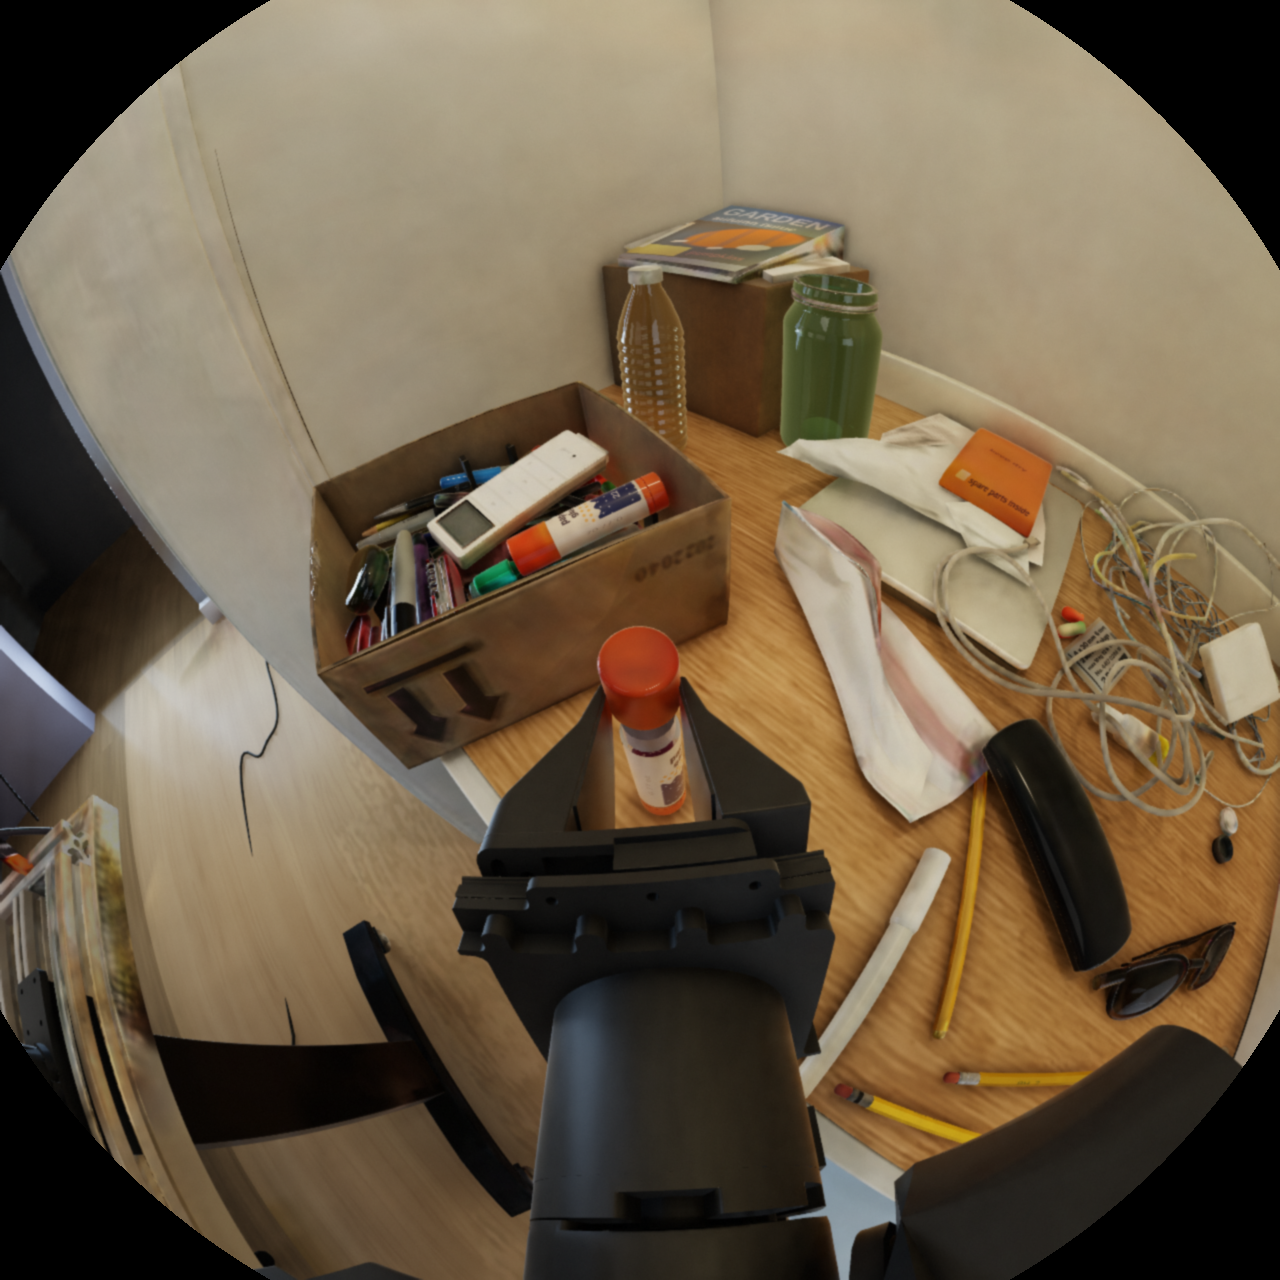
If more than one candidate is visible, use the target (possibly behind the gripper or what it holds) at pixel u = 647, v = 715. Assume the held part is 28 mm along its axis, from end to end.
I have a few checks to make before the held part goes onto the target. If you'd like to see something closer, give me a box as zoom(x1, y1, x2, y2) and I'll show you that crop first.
zoom(580, 620, 760, 800)
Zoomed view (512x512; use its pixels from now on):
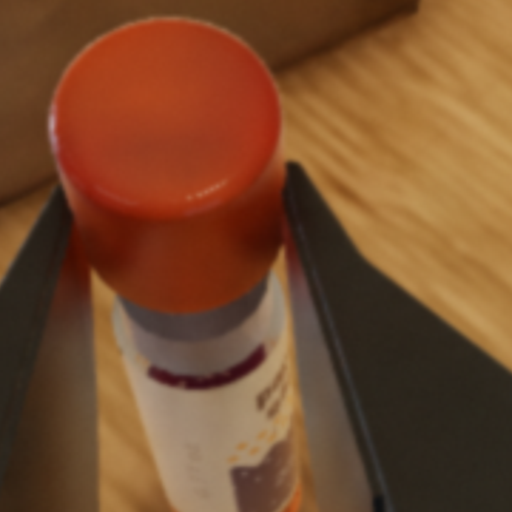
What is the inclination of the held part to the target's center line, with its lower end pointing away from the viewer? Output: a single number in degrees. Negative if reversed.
6
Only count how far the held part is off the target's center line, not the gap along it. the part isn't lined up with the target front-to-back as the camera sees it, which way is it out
forward, toward the camera
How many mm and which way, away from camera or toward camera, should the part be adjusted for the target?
2.1 mm away from the camera.
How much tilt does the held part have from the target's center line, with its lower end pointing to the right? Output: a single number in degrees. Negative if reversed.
-1
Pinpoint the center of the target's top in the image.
[191, 272]
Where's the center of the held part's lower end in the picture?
[182, 217]
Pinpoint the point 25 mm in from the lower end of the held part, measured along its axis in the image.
[170, 121]
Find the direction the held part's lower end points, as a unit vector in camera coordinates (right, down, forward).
[0.06, 0.53, 0.84]
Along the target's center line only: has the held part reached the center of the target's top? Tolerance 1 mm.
no
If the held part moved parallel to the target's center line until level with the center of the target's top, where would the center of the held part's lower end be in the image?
[193, 285]
